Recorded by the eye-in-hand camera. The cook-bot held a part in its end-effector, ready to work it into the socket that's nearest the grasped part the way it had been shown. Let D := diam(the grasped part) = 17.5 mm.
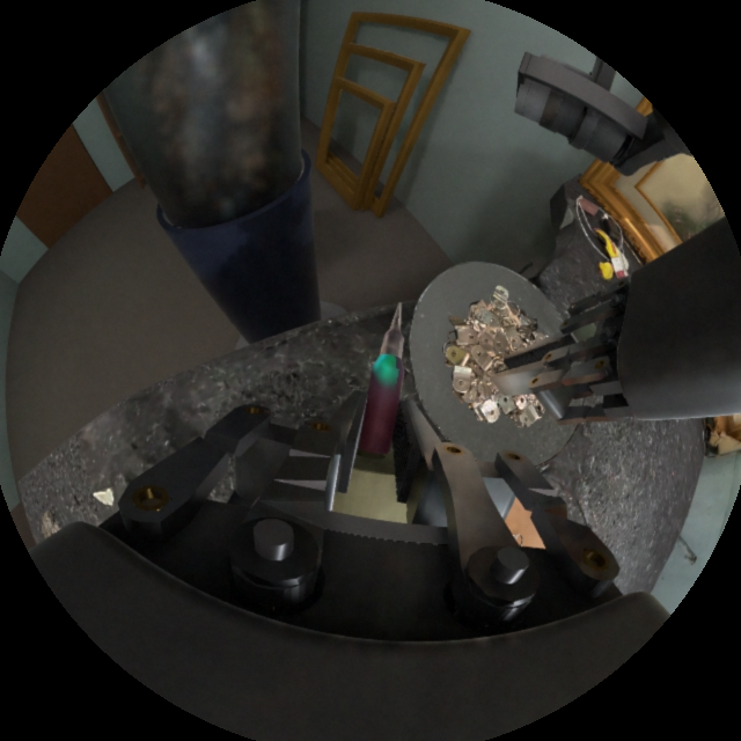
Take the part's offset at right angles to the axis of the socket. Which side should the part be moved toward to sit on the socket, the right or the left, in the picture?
left
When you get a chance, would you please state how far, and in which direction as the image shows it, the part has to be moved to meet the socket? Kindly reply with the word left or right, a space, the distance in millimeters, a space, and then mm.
left 2.3 mm
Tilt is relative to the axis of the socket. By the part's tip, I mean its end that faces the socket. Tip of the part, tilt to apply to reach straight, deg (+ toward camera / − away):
-6°
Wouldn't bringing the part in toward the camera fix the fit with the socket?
No
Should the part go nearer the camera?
No
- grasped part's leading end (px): (373, 451)
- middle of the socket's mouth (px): (368, 453)
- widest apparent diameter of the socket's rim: 35 px
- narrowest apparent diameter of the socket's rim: 8 px
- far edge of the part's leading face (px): (373, 449)
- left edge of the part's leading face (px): (357, 447)
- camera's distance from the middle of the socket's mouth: 15.4 cm
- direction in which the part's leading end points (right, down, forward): [-0.18, 0.97, -0.18]
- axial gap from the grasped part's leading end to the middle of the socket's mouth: 4.7 mm
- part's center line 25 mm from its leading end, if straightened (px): (382, 404)
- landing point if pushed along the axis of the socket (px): (371, 459)
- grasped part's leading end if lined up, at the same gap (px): (369, 445)
